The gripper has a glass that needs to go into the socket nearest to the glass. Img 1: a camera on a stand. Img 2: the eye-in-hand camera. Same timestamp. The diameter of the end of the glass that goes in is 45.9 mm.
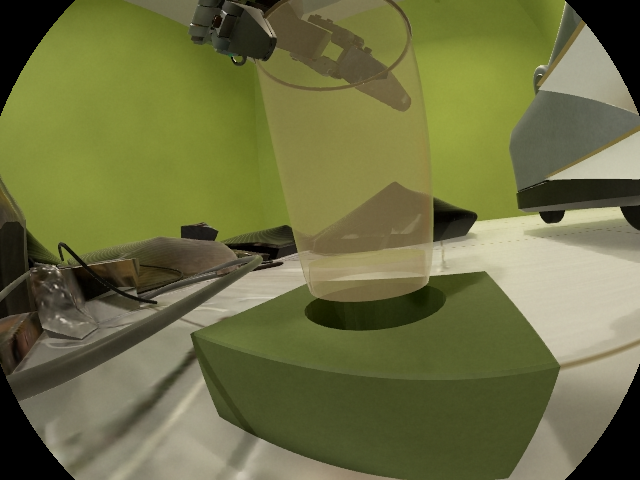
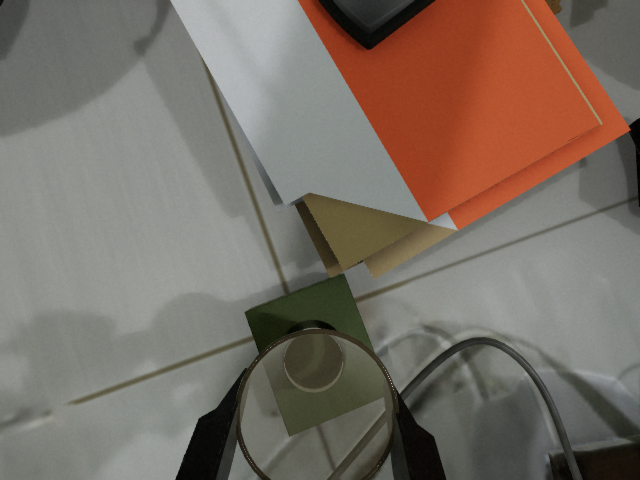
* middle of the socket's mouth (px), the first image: x=374, y=300
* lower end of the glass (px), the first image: x=369, y=283
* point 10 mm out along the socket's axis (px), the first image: x=372, y=271
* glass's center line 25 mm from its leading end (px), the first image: x=361, y=207
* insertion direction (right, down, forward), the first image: [0.13, 0.99, 0.02]
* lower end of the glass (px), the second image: x=313, y=358
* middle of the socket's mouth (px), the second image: x=312, y=354
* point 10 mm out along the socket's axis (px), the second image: x=312, y=358
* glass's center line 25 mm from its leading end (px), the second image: x=314, y=368
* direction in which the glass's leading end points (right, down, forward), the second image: [-0.03, 0.10, 0.99]
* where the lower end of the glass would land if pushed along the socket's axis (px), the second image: x=313, y=356
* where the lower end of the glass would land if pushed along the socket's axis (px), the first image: x=370, y=301

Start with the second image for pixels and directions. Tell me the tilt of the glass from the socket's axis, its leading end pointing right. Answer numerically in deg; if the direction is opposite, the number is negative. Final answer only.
1

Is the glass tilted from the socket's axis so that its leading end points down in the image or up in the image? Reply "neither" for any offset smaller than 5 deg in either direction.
neither

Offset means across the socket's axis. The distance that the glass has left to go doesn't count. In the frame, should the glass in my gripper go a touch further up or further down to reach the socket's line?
up

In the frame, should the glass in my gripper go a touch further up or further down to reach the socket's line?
up

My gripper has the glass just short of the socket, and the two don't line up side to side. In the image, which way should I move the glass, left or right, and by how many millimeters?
Left, 0.8 mm

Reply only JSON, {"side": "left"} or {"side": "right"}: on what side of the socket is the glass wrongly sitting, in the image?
{"side": "right"}
